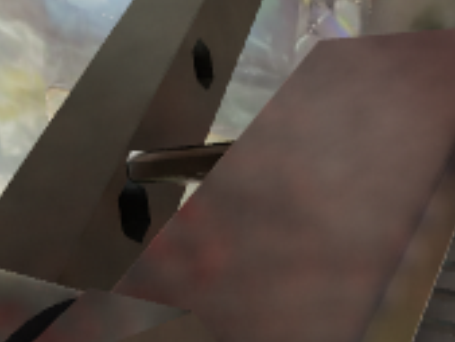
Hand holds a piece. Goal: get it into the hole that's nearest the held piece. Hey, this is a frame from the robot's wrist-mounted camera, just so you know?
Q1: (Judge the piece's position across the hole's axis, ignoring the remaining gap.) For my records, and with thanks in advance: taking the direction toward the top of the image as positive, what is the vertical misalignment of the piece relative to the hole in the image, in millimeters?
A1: +7.1 mm
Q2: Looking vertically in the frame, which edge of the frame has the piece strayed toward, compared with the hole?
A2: The top edge
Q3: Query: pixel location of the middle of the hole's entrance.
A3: [134, 211]
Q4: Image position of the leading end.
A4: [133, 167]
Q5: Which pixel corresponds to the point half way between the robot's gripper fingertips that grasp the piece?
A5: [422, 142]
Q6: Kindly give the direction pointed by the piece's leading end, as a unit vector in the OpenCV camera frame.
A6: [-0.83, 0.05, 0.55]
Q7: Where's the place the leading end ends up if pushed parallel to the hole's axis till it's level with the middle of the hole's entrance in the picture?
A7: [125, 168]
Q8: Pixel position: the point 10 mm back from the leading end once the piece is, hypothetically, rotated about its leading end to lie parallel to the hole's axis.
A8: [189, 163]
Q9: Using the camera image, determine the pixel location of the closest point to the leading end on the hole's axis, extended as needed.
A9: [143, 210]
